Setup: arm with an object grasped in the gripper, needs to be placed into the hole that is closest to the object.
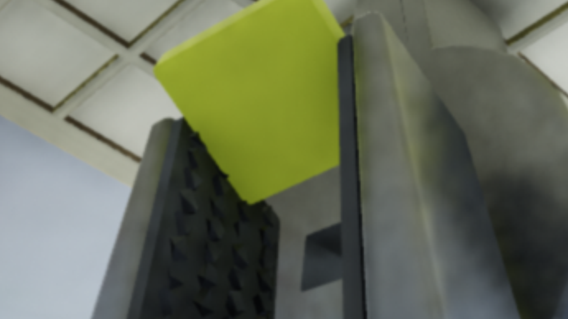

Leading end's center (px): (321, 165)
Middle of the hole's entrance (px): (373, 237)
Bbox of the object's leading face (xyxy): [246, 121, 400, 207]
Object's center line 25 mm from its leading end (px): (226, 22)
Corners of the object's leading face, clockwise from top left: (252, 189), (400, 121), (399, 138), (246, 207)
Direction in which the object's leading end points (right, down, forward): [0.53, 0.81, 0.24]
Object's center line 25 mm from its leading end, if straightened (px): (189, 76)
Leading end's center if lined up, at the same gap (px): (295, 188)
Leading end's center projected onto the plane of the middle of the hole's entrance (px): (399, 217)

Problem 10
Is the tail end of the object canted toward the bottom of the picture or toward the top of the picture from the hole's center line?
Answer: Up

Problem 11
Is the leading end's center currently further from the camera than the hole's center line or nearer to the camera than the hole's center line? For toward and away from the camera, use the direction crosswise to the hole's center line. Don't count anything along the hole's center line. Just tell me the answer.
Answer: Nearer

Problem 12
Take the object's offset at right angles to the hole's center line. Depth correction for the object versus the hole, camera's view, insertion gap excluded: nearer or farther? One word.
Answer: farther

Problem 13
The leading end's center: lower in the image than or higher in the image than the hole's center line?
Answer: Higher

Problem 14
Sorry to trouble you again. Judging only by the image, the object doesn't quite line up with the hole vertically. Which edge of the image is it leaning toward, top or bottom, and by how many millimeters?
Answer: Top, 4.9 mm

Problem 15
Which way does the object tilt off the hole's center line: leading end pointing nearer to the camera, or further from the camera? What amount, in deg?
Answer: Nearer, 10°

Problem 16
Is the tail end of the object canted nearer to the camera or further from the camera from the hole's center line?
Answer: Further

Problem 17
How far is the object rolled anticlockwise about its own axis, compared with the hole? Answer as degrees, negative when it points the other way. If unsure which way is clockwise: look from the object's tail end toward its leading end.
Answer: +14
